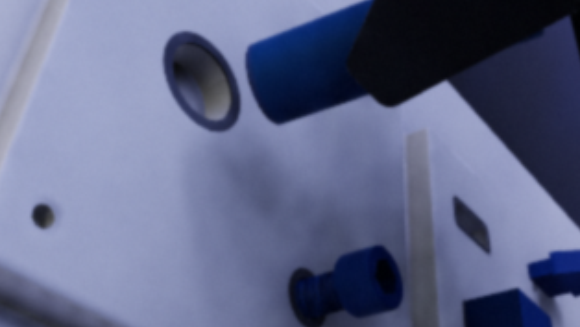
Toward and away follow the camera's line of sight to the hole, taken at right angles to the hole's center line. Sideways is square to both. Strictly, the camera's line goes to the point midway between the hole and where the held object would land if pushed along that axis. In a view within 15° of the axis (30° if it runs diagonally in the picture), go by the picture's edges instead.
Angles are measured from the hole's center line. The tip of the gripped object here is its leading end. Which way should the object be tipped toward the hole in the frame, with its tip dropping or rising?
dropping
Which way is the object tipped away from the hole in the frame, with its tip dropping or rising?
rising
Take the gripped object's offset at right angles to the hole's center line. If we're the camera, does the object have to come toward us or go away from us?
away from us
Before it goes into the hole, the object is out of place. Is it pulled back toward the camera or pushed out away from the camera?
Pulled back
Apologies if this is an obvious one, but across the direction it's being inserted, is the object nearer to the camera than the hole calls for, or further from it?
nearer
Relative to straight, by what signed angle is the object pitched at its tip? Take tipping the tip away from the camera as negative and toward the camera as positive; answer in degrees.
+12°
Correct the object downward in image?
No
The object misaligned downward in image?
Yes
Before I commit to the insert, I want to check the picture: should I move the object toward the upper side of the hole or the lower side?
Move it toward the upper side in the picture.
